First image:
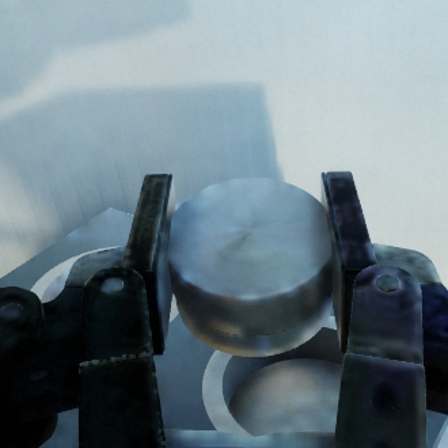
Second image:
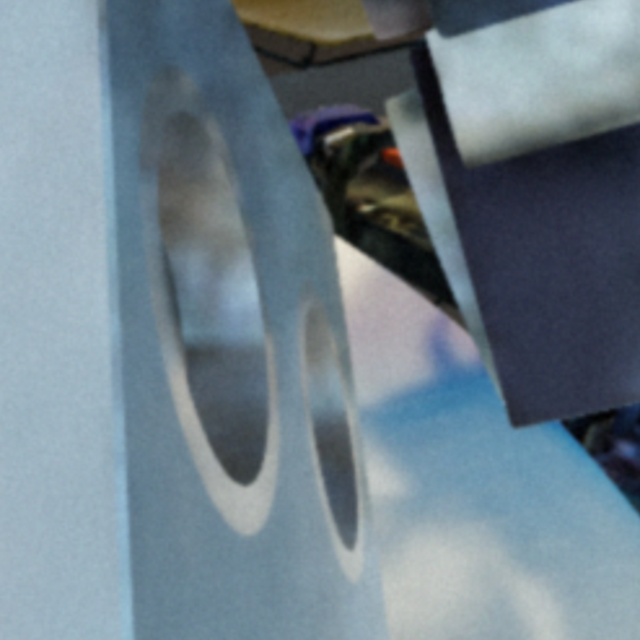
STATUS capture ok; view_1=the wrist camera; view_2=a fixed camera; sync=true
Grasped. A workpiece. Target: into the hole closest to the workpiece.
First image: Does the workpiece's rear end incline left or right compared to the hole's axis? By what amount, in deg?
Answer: 0°
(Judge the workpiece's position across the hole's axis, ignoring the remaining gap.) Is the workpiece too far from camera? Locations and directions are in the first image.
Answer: Yes
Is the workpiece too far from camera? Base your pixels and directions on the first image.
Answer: Yes
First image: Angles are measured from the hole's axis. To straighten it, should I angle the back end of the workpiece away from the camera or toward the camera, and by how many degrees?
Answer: Away from the camera, 11 degrees
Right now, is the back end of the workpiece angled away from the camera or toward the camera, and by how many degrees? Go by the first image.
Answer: Toward the camera, 11 degrees
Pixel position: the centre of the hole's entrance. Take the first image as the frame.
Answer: (305, 381)
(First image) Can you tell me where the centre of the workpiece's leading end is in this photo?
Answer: (254, 288)
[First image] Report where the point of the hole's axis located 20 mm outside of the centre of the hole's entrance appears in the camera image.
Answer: (300, 310)
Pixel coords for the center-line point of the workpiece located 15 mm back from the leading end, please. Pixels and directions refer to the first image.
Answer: (249, 239)
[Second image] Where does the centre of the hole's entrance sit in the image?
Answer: (221, 295)
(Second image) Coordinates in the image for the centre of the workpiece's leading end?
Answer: (447, 253)
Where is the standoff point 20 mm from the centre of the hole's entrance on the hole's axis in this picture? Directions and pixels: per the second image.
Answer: (401, 262)
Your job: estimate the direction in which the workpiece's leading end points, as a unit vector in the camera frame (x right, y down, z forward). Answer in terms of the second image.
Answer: [-0.91, 0.37, 0.19]
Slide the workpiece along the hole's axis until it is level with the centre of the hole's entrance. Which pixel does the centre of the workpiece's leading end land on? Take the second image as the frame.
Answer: (241, 291)
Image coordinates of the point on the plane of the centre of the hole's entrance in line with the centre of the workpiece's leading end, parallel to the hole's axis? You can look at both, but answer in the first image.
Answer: (261, 375)
